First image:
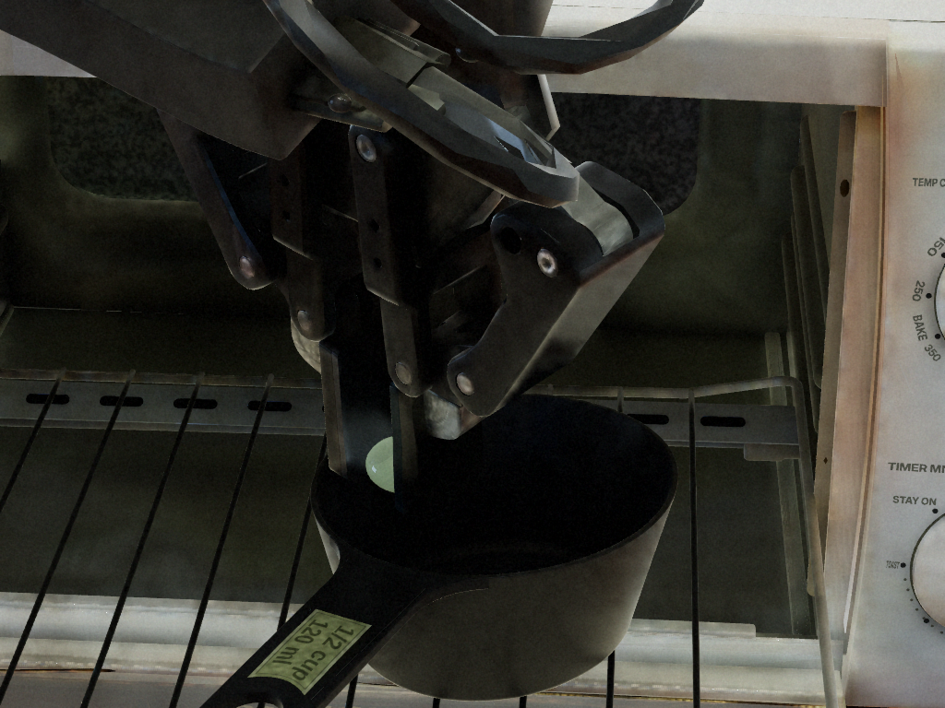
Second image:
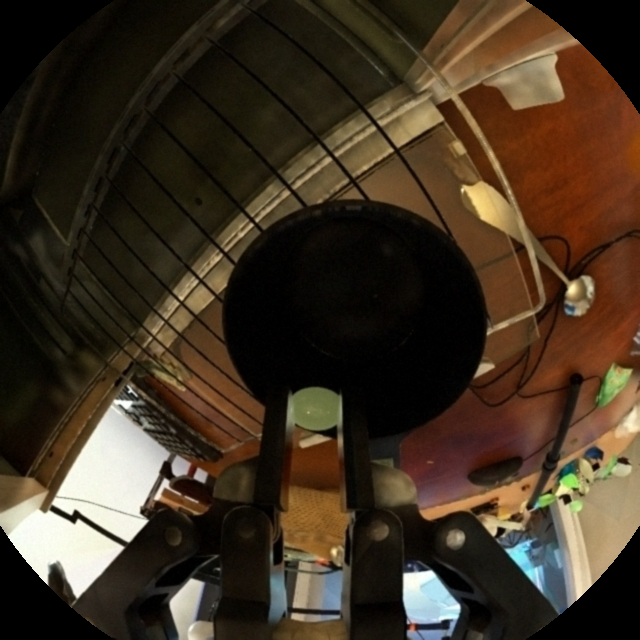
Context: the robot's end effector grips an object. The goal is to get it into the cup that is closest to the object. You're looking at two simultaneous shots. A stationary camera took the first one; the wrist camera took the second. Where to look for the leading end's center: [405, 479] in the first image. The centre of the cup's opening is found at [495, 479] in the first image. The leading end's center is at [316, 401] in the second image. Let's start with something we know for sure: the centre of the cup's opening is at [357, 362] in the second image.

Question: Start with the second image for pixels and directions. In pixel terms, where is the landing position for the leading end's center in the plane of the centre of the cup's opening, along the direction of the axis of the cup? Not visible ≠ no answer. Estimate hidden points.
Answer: [317, 396]
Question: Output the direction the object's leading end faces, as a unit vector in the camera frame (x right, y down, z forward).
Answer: [0.01, -0.54, 0.84]
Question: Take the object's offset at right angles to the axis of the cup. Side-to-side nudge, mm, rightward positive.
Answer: 12.2 mm
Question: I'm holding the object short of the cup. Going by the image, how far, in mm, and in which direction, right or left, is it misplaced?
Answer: 12.2 mm, left
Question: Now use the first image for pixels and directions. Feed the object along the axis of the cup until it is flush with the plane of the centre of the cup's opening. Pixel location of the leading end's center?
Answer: [405, 487]
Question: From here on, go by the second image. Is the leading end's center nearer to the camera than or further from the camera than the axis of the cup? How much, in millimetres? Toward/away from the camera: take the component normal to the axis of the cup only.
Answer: Further, 17.5 mm
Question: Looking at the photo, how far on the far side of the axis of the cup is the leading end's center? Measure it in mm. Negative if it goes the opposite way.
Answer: 17.5
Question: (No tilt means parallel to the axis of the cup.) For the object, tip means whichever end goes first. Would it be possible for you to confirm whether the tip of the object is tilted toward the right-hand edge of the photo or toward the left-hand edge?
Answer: It is tilted toward the left-hand edge.
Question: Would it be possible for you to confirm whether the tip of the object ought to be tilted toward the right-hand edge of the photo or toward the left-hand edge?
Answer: It ought to be tilted toward the right-hand edge.
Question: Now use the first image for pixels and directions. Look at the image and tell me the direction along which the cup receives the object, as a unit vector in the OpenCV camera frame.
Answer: [-0.01, 0.90, 0.43]
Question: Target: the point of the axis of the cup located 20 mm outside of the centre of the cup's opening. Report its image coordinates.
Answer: [496, 402]
